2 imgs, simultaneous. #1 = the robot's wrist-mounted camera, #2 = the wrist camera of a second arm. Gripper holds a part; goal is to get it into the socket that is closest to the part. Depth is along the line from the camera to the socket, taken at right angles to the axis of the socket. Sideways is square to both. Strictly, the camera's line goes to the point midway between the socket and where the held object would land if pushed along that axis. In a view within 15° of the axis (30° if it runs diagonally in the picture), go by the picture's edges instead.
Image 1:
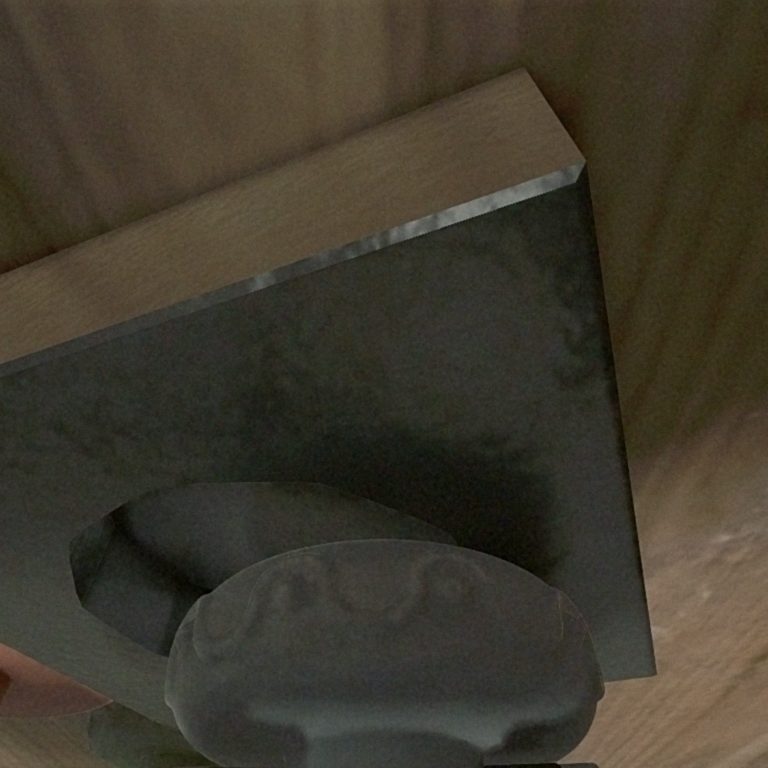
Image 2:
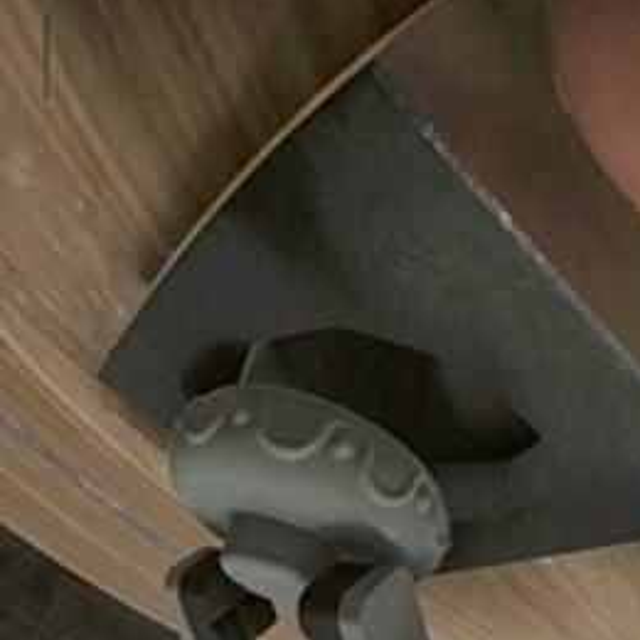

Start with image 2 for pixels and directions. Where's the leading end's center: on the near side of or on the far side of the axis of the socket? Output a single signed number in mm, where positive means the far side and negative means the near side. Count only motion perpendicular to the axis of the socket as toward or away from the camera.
+11.8
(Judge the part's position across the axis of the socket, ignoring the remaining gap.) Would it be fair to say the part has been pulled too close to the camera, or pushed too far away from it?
pushed
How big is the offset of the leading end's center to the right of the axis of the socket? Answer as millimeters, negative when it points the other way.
-12.2
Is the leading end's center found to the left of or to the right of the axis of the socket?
left
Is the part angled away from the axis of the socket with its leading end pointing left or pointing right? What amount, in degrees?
1° right
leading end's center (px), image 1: x=384, y=626
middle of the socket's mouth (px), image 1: x=281, y=603
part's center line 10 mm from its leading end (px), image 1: x=384, y=694
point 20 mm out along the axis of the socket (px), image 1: x=260, y=743
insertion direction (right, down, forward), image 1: [0.01, -0.68, 0.74]
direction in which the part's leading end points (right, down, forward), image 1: [0.00, -0.68, 0.73]
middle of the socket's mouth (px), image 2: x=387, y=444
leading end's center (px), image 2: x=318, y=463
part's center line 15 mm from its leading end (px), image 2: x=295, y=531
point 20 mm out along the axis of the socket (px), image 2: x=358, y=539
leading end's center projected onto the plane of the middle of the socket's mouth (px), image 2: x=323, y=447
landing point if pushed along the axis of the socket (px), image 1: x=384, y=603
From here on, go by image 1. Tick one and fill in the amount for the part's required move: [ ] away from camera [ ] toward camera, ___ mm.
Away from camera, 2.0 mm
